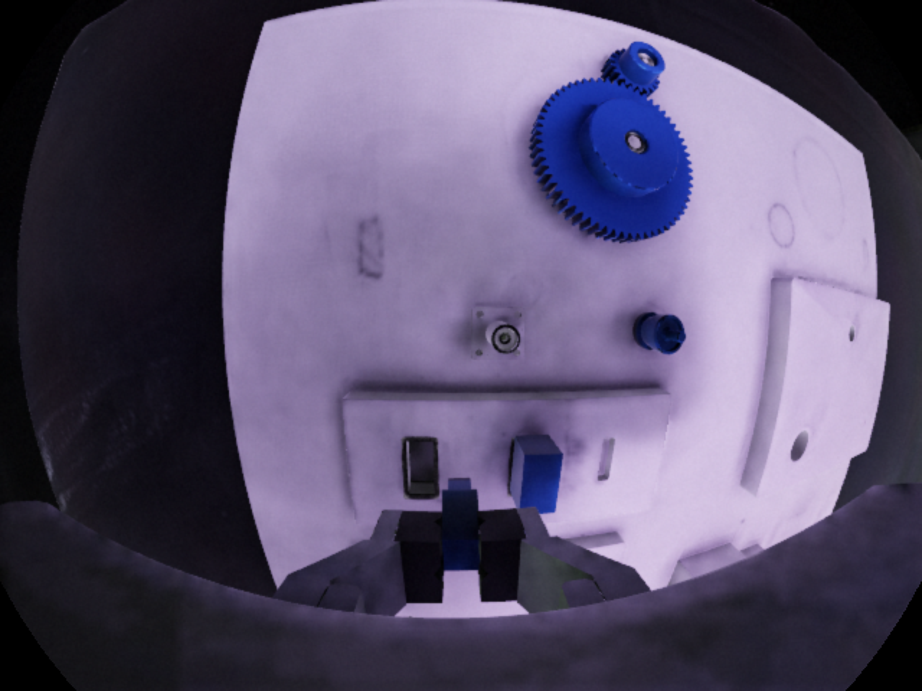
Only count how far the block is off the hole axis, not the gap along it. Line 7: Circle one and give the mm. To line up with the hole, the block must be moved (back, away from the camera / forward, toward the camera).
Forward, toward the camera, 2.9 mm

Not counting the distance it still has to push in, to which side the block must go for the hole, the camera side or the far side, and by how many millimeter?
To the camera side, 2.9 mm.

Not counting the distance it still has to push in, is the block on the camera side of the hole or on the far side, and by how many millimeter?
On the far side, 2.9 mm.

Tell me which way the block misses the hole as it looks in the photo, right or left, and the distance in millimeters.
Right, 12.9 millimeters

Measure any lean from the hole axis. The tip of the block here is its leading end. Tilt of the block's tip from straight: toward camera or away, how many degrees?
Away, 4°

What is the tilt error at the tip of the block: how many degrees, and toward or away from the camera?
4° away from the camera
